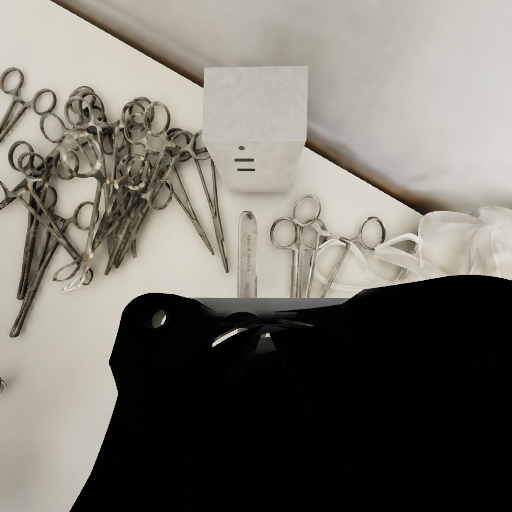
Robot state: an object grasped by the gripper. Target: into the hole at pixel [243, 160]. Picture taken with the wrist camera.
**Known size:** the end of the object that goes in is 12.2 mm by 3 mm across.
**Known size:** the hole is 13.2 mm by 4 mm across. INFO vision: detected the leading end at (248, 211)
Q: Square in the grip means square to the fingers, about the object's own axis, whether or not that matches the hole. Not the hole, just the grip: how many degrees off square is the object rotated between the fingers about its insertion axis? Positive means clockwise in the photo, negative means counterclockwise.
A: 12.0°
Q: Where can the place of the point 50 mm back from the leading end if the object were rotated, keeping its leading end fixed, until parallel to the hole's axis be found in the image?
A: (245, 290)
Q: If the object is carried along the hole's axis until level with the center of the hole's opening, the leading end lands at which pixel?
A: (249, 158)
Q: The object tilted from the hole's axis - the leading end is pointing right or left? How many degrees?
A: Left, 0.8 degrees
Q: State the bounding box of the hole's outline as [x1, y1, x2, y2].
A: [233, 158, 254, 161]
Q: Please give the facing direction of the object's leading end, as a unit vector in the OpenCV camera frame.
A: [0.01, -1.00, 0.09]
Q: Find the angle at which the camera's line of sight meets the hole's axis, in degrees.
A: 61.5 degrees
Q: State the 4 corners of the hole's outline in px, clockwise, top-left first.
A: (233, 158), (253, 158), (254, 161), (234, 161)
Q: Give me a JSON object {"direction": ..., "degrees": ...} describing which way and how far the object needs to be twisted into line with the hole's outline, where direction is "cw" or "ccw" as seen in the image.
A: {"direction": "ccw", "degrees": 18.5}
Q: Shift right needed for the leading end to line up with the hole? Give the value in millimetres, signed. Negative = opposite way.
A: -3.8
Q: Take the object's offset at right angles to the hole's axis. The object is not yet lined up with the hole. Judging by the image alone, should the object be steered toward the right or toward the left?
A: Toward the left
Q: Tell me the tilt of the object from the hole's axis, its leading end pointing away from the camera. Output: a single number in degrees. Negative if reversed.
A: 4.4
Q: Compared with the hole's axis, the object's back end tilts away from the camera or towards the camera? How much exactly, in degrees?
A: Towards, 4.4 degrees
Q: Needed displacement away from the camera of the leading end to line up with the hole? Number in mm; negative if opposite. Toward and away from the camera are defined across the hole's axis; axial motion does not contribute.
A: 2.5
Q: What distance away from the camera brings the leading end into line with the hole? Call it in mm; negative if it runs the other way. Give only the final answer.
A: 2.5
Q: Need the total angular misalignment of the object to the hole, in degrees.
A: 4.5 degrees
